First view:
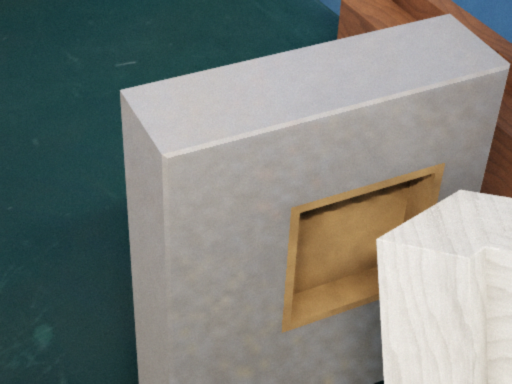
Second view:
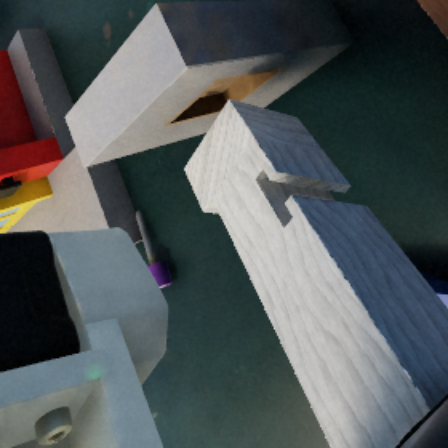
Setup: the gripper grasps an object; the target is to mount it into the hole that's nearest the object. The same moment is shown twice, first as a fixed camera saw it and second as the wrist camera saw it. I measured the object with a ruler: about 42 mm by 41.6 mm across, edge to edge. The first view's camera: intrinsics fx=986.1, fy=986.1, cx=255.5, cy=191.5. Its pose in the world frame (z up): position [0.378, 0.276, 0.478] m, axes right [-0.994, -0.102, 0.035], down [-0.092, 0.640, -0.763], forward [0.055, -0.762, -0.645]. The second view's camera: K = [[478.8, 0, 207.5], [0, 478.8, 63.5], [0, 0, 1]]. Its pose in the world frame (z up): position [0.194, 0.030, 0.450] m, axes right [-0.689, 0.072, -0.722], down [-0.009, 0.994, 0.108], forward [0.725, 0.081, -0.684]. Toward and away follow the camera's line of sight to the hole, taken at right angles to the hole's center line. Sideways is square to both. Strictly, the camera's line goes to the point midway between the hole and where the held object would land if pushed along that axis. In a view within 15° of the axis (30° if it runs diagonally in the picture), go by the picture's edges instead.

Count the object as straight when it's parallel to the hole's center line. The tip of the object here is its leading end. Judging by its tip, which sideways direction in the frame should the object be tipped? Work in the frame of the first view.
Right
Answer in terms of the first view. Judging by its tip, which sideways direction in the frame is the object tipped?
Left
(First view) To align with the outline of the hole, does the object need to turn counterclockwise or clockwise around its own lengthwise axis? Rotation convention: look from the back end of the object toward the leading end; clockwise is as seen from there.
Counterclockwise
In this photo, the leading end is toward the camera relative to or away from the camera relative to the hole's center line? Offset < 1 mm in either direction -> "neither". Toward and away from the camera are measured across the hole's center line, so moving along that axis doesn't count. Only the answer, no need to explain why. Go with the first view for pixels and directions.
Toward
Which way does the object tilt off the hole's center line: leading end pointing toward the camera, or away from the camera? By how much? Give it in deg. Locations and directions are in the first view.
Away, 3°
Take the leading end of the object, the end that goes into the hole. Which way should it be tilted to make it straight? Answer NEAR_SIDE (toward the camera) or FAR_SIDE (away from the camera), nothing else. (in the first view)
NEAR_SIDE
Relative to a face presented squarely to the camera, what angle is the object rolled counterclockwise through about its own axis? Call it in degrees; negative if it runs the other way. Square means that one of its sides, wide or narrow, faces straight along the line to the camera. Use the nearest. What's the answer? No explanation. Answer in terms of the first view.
+28
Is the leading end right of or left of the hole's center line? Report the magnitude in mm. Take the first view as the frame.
Right, 6.9 mm
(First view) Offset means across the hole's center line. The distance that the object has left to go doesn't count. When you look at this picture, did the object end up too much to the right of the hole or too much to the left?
right
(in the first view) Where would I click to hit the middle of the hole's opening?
(361, 249)
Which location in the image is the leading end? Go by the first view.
(422, 285)
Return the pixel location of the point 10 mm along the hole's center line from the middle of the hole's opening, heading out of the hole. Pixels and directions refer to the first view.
(379, 272)
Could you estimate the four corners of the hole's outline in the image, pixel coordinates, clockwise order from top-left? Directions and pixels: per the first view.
(299, 213), (435, 172), (414, 281), (290, 323)
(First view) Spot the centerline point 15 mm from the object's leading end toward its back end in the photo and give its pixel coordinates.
(473, 297)
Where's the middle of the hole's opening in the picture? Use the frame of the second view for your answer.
(224, 96)
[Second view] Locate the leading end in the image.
(241, 142)
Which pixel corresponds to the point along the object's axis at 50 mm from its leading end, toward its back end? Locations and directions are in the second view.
(293, 227)
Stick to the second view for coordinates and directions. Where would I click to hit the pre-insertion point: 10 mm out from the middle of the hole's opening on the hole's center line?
(233, 114)
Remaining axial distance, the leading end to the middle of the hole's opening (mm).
25.1 mm
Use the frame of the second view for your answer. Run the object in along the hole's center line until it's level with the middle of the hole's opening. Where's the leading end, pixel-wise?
(218, 95)
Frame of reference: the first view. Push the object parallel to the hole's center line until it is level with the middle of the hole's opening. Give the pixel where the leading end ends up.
(374, 228)
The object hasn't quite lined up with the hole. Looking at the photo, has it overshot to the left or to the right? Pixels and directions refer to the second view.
It has overshot to the left.
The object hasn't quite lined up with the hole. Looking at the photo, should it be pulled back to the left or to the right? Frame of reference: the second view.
It should be pulled back to the right.
